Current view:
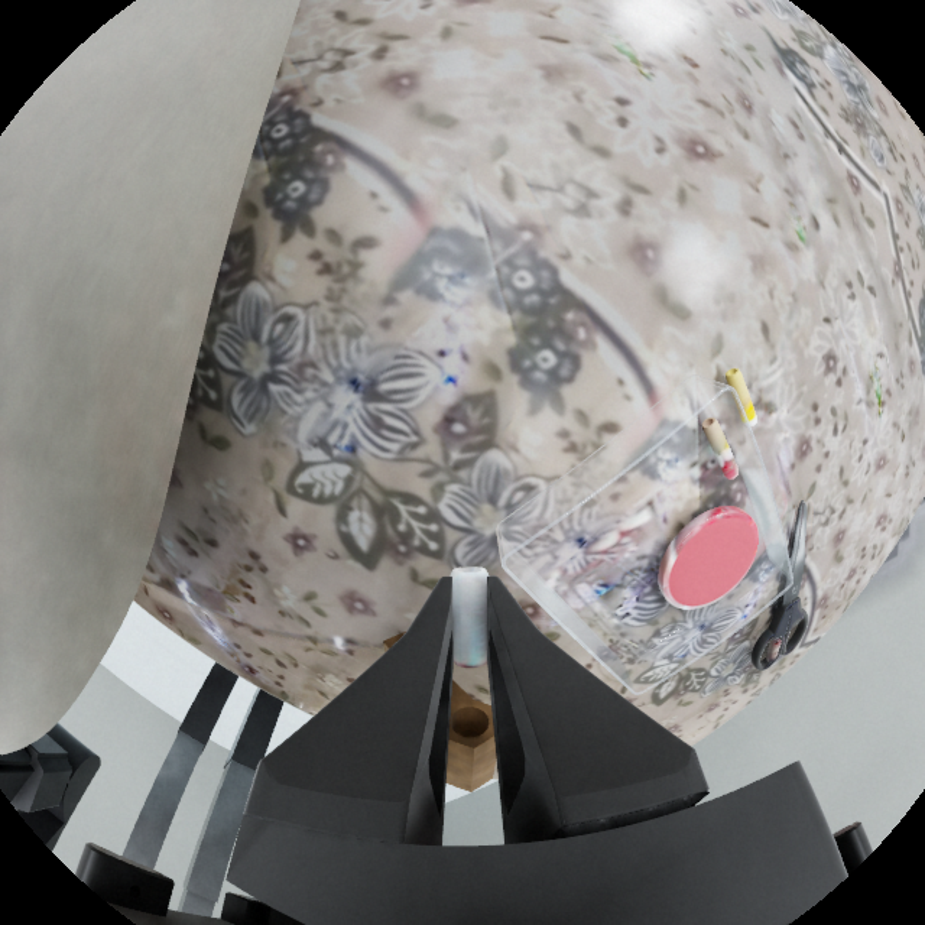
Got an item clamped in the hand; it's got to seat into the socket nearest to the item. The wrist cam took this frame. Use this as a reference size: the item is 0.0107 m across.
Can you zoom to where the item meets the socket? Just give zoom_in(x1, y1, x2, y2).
zoom_in(380, 540, 610, 770)
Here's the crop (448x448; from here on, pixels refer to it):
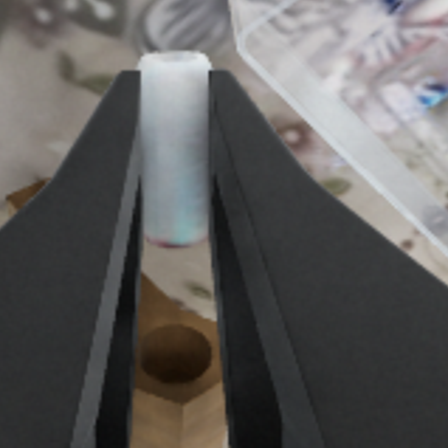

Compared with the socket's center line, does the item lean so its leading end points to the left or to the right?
right

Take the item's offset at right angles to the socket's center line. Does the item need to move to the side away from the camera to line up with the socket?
No

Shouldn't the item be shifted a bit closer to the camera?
Yes

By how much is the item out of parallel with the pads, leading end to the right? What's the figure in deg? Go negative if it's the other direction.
0

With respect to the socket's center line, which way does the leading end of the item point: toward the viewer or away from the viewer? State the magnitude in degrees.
toward, 27°

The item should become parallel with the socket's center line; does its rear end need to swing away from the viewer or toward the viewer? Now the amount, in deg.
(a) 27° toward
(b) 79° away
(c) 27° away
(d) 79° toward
a
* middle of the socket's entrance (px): [174, 353]
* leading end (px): [175, 236]
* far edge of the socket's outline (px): [175, 324]
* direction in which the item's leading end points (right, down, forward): [0.01, 1.00, -0.09]
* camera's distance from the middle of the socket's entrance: 13.5 cm
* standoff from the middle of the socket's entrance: 24 mm
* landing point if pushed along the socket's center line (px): [173, 320]
